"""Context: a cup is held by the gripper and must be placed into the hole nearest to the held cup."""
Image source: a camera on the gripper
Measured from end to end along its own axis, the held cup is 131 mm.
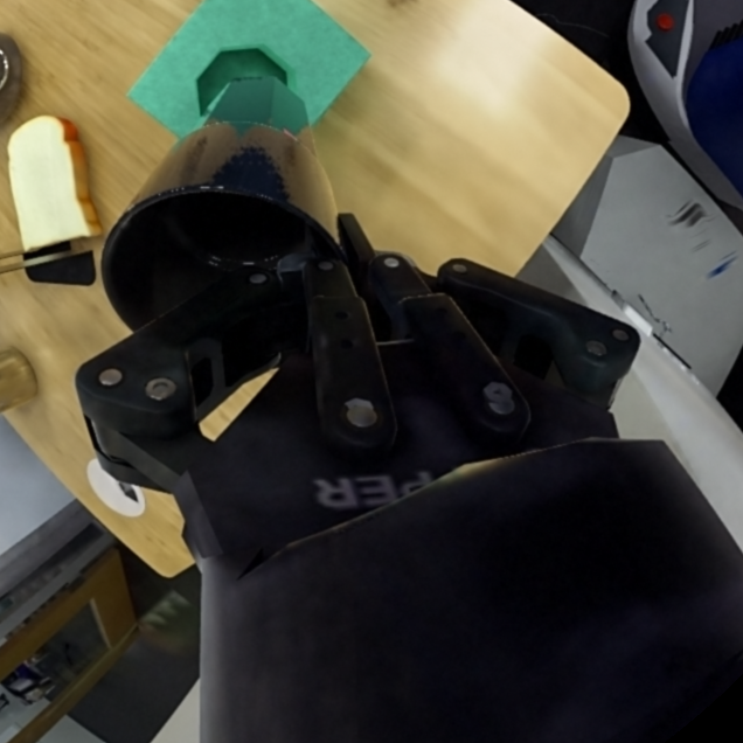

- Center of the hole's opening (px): (246, 95)
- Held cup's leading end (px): (257, 122)
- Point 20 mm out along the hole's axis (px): (249, 96)
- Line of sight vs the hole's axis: 4°
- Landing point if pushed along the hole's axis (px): (253, 118)
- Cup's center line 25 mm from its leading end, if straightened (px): (262, 126)

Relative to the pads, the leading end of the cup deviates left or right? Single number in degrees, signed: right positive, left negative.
6

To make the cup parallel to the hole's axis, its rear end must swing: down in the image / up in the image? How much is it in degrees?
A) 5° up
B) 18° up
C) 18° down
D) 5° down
B

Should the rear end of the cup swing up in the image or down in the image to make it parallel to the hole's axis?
Up

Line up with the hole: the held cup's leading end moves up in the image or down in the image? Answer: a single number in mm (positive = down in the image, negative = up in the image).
-13.2

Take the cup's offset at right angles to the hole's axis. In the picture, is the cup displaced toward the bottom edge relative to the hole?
Yes

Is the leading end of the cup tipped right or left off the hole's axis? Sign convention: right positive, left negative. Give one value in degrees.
9
